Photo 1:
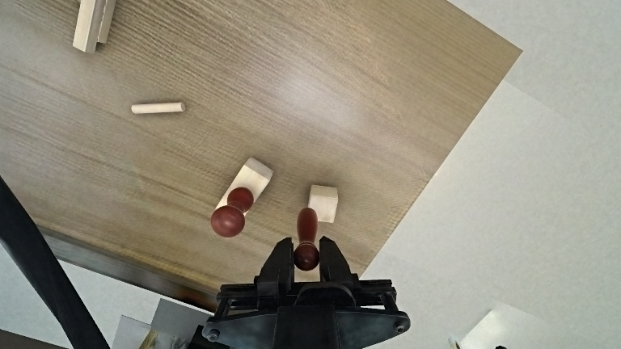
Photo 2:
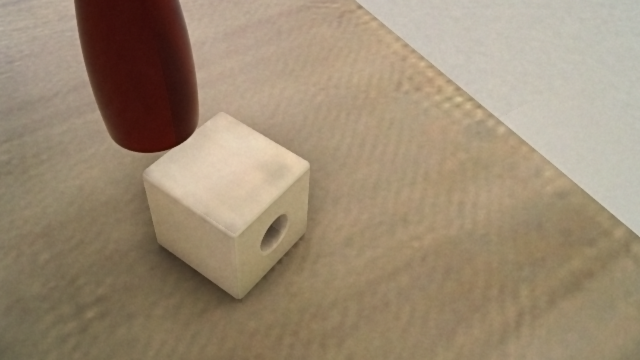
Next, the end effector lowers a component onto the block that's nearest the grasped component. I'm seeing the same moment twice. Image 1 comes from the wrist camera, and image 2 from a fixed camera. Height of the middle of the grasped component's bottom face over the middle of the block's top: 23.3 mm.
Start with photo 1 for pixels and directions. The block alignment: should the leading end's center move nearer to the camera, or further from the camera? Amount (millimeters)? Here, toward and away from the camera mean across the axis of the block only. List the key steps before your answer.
Photo 1: leading end at (307, 215), block at (322, 209)
Photo 2: leading end at (154, 123), block at (227, 166)
Let g be the gap along the axis, d the offset away from photo 1's camera, and s the offset to the right in photo 1
s ≈ -15.1 mm
In photo 1 it looks 4.3 mm out along the axis: 0.48 g + 0.88 d + 0.05 s = 4.3
In photo 2 it looks 9.1 mm out along the axis: 0.68 g - 0.4 d + 0.62 s = 9.1
Solving: g = 23.1 mm, d = -6.9 mm
Answer: 6.9 mm further
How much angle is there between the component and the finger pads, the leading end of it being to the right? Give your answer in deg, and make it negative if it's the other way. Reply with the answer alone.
1
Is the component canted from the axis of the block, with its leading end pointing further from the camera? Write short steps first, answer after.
If it were straight, the component would be seen about 30° from end-on
It's seen about 26° from end-on
Its tail end leans 30 - 26 = 4° nearer to the camera, so its leading end points further from the camera
Answer: Yes
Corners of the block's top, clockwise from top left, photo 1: (310, 195), (338, 198), (333, 223), (307, 220)
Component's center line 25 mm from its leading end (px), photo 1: (307, 229)
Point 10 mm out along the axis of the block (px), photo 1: (323, 214)
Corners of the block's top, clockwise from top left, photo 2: (139, 171), (221, 107), (312, 161), (234, 235)
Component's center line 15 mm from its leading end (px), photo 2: (140, 62)
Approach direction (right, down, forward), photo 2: [-0.07, 0.66, 0.75]
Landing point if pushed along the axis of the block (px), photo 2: (166, 198)
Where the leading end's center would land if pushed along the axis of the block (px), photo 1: (307, 204)
